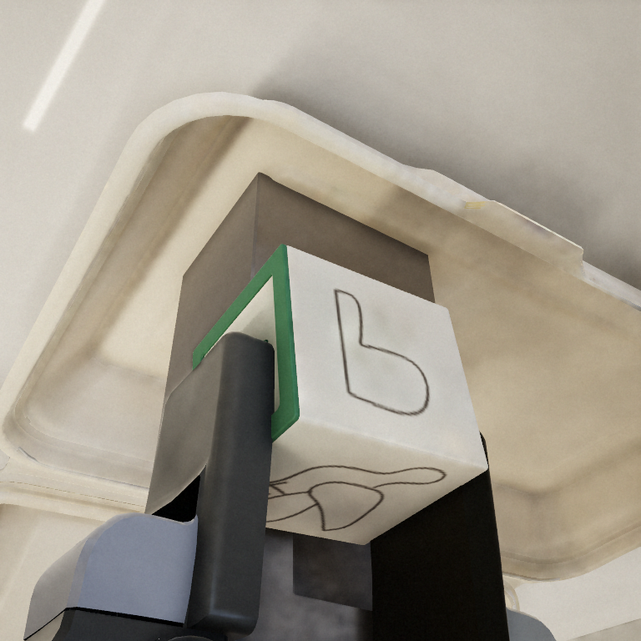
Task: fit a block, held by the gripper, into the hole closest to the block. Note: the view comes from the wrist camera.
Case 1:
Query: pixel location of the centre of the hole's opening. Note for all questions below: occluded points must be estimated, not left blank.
(372, 523)

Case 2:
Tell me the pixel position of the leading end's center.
(277, 447)

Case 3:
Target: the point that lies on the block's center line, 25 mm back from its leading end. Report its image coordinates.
(364, 369)

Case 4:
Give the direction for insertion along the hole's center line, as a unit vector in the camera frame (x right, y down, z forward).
[-0.55, 0.54, 0.64]

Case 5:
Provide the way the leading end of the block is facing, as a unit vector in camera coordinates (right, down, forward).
[-0.54, 0.56, 0.63]

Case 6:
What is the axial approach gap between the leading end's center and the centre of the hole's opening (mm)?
3.5 mm

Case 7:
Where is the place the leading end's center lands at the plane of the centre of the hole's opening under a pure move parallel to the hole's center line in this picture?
(266, 456)

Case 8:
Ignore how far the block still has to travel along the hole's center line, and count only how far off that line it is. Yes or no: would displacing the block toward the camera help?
No

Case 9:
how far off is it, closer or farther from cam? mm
closer, 11.3 mm

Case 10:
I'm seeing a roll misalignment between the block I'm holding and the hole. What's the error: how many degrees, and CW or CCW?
3° CCW

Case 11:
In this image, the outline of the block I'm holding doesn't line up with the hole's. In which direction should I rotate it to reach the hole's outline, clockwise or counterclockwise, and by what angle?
Clockwise, 3°.

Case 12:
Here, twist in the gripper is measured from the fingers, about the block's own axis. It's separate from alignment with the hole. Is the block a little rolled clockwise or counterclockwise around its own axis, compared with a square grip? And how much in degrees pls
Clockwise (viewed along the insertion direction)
Counterclockwise, 4°

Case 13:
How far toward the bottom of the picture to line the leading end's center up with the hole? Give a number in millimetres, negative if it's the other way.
19.6

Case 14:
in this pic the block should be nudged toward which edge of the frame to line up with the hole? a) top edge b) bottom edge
b

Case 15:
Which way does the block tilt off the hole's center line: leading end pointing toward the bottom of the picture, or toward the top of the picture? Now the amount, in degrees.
Down, 1°
